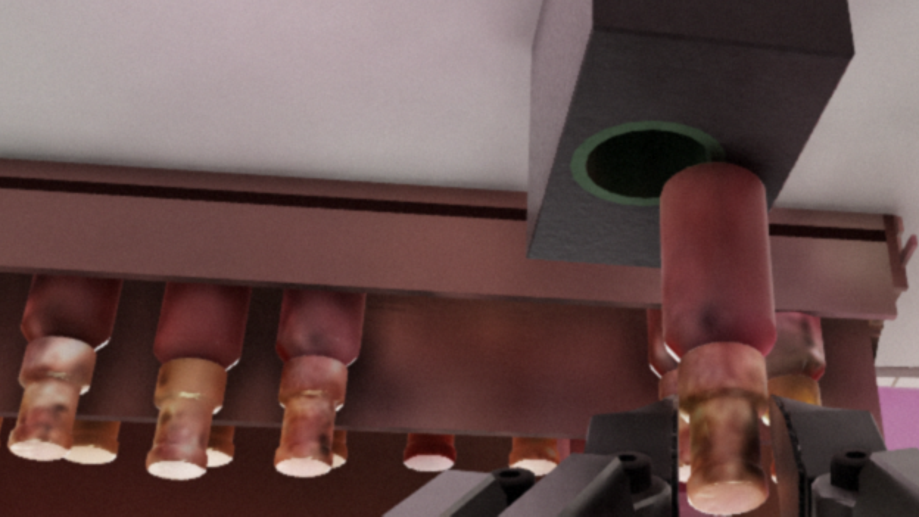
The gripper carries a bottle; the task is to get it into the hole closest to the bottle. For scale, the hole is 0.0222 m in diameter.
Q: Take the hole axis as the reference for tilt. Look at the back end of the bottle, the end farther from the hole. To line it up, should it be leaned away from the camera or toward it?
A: Away
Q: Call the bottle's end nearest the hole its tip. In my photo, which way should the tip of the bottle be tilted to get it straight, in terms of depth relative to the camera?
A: Toward the camera
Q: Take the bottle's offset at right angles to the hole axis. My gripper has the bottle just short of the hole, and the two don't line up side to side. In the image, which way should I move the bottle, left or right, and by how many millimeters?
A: Left, 11.1 mm
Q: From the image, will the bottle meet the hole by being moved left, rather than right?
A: Yes
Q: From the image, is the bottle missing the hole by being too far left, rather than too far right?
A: No
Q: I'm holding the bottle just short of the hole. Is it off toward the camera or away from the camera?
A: It's off away from the camera.
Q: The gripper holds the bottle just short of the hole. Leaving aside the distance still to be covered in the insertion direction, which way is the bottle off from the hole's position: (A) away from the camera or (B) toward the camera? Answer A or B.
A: A
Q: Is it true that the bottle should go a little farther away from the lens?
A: No
